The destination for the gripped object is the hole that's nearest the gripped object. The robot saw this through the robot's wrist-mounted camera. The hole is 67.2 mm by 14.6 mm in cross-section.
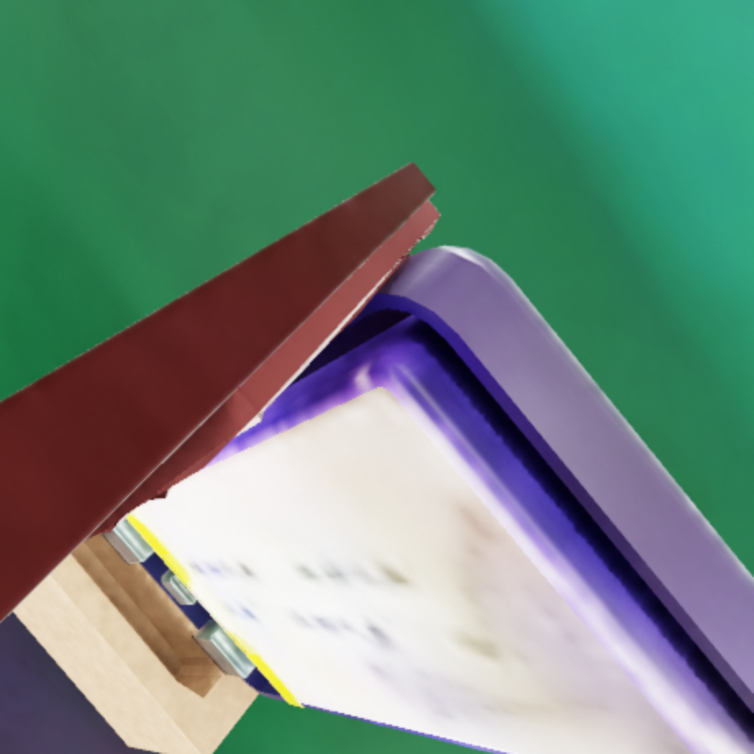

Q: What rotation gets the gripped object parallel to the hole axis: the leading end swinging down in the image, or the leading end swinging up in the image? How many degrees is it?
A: 2° down
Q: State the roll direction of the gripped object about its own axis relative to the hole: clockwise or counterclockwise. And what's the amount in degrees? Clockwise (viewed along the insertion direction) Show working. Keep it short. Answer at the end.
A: Across its leading end, its midline runs from [97, 493] to [254, 673]
Matched to the hole, that would run from [98, 492] to [253, 674]
So it's rolled about 1° counterclockwise
Answer: 1° counterclockwise
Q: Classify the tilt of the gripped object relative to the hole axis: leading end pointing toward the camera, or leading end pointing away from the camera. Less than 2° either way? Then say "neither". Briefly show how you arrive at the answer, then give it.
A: Leading end at [176, 584]
50 mm back along its center line: [258, 576]
If it were straight, that would be at [294, 562]
The difference has a component of 36.5 px toward the camera
At about 4.39 px/mm, that's 36.5 / 4.39 = 8.3 mm
Its tail end leans asin(8.3 / 50) = 10° that way, so its leading end points away from the camera
Answer: Away
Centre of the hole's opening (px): [137, 592]
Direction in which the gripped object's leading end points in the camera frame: [-0.36, 0.22, 0.91]
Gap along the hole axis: 24.3 mm
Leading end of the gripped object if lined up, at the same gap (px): [178, 584]
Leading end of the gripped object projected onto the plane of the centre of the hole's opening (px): [135, 591]
